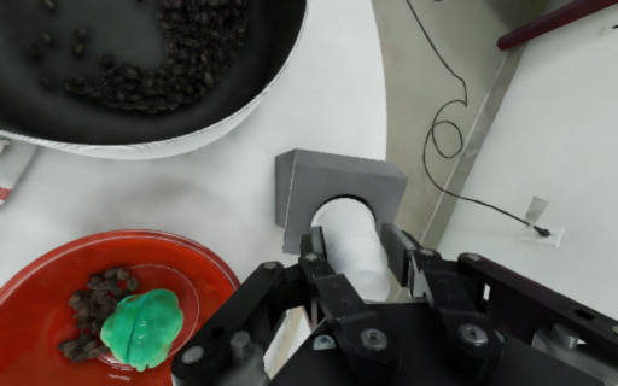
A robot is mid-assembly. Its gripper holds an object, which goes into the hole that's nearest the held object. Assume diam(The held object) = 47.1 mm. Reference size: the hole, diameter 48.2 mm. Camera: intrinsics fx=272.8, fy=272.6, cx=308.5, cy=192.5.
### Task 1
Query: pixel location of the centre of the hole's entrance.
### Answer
[344, 223]
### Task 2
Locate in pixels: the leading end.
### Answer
[342, 227]
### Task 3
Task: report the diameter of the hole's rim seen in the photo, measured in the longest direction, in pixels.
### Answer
64
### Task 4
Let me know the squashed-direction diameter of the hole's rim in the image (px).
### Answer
54
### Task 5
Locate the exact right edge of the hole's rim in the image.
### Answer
[375, 214]
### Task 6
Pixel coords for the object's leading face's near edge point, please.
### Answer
[334, 199]
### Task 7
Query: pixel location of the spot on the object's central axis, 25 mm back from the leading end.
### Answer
[348, 245]
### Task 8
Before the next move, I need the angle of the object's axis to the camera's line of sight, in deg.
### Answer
29
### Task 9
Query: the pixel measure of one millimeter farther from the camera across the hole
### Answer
1.1
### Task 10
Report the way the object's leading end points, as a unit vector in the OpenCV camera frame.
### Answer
[-0.04, -0.36, 0.93]
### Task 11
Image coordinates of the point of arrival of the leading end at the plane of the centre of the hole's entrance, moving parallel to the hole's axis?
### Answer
[342, 225]
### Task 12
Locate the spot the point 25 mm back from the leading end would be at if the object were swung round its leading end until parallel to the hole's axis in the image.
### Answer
[348, 247]
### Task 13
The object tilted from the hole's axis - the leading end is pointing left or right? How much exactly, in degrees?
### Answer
1° left
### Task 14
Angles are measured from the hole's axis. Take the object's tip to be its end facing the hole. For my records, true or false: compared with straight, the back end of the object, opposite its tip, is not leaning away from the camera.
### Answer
True
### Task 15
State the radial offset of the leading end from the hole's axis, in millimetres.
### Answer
2.4
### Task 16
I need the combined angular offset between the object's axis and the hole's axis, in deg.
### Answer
4
